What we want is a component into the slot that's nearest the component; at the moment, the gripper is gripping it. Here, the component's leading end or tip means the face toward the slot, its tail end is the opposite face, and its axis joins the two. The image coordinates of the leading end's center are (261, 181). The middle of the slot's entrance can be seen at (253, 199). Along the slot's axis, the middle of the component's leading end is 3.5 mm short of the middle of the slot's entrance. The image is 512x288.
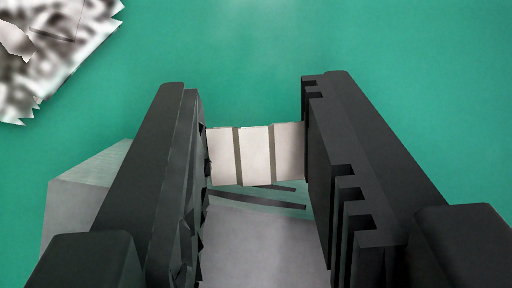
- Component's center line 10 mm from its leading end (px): (257, 124)
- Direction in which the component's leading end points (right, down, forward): [0.06, 0.91, 0.40]
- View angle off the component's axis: 62 degrees
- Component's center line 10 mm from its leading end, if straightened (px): (272, 122)
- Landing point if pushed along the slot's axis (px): (257, 201)
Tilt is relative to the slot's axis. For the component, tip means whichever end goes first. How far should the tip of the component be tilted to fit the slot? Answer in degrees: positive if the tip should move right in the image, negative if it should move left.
-13°
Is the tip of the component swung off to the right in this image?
Yes.
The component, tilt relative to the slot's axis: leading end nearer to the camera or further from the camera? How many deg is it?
Further, 17 degrees
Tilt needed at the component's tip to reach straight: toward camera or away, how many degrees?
Toward, 17°
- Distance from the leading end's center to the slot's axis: 0.7 mm
